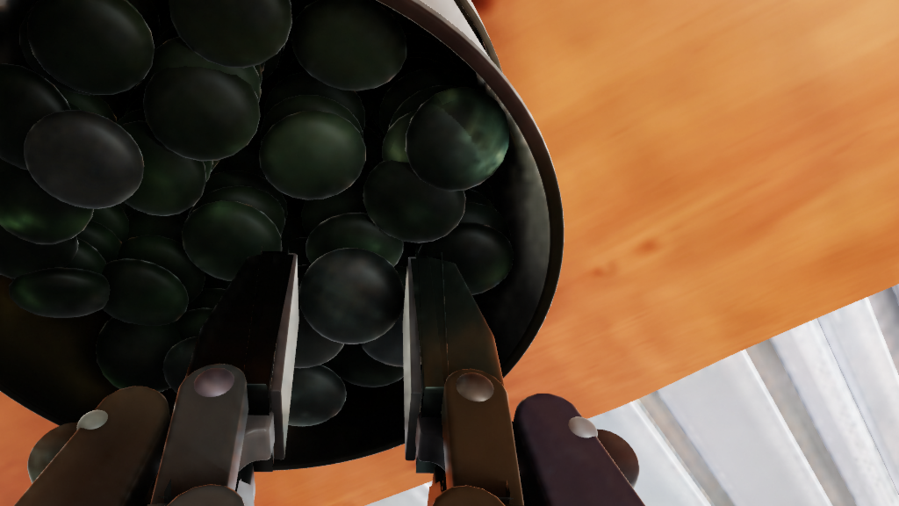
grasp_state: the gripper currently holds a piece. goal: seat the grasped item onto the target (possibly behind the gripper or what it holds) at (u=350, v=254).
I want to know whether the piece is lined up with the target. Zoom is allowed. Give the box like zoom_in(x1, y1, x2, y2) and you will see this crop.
zoom_in(260, 190, 440, 370)
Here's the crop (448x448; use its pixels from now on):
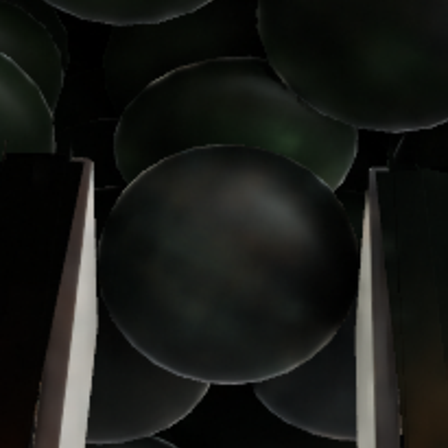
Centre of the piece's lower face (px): [229, 256]
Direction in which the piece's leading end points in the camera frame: [-0.07, -0.40, 0.91]
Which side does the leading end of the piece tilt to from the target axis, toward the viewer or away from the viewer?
Away
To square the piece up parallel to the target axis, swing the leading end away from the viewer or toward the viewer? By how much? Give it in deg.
Toward, 16°
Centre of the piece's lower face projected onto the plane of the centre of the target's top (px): [232, 177]
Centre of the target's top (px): [225, 159]
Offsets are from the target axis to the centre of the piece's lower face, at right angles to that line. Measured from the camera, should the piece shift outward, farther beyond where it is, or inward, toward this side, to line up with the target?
Inward
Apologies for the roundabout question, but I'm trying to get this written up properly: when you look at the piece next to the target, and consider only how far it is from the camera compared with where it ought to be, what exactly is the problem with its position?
It's too far from the camera
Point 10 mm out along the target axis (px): [223, 239]
